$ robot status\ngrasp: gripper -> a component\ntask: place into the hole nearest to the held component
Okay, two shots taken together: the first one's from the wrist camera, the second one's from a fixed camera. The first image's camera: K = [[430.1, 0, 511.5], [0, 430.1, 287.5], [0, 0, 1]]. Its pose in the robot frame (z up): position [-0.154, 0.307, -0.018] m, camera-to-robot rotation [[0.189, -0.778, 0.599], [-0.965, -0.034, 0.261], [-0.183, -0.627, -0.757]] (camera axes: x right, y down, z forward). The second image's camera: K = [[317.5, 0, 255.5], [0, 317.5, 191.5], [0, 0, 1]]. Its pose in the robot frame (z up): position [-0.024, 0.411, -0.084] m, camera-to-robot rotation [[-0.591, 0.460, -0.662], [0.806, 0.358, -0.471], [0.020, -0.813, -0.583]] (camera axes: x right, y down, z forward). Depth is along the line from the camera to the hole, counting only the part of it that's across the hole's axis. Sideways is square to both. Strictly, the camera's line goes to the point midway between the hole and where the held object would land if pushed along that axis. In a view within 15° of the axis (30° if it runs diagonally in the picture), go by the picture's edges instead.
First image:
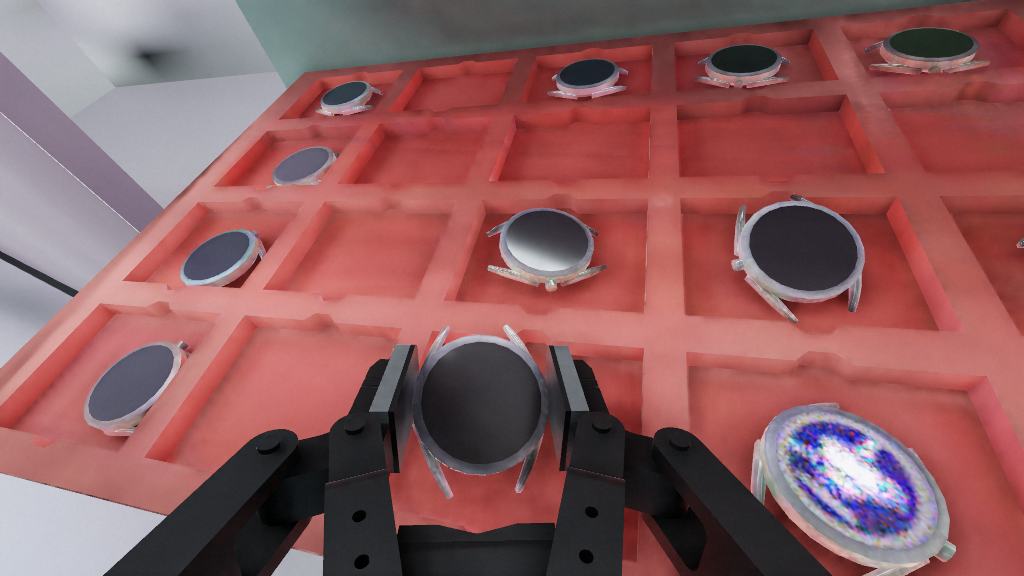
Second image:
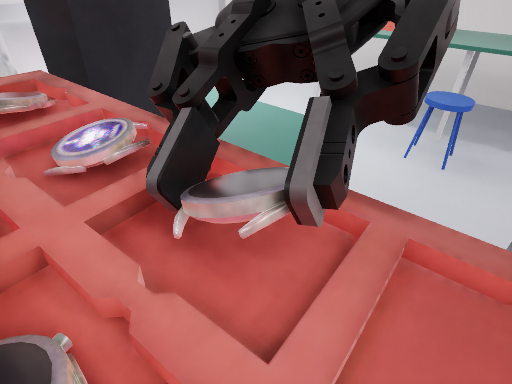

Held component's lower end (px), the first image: (479, 405)
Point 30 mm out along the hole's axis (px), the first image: (496, 384)
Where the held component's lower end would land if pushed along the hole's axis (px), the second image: (248, 232)
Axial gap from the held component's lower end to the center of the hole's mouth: 12 mm
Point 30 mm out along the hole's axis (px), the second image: (226, 157)

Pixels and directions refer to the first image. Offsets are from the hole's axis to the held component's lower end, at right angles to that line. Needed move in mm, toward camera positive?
6 mm

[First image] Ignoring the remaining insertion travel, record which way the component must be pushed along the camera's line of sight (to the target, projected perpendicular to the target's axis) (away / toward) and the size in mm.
Toward, 6 mm
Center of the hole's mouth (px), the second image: (228, 222)
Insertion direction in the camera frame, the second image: [-0.02, 0.81, 0.58]

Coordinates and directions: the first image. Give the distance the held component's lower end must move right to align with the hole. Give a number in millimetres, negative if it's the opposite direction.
8

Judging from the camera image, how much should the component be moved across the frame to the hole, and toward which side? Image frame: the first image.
8 mm toward the right

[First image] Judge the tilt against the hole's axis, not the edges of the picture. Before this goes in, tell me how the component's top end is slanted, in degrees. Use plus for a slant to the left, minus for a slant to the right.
-10°

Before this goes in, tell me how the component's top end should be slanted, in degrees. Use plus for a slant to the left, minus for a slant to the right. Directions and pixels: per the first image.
+10°
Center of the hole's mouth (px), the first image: (513, 421)
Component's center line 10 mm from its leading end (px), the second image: (243, 182)
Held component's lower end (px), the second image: (248, 208)

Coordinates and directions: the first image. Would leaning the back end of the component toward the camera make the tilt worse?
Yes

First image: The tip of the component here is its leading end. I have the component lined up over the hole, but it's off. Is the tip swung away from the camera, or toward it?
Away from the camera.
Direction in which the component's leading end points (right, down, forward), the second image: [0.17, 0.95, 0.24]
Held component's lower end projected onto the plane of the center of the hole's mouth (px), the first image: (487, 418)
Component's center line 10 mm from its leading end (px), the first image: (482, 399)

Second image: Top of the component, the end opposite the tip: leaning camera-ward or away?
Away

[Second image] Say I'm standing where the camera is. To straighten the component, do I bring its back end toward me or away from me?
Toward
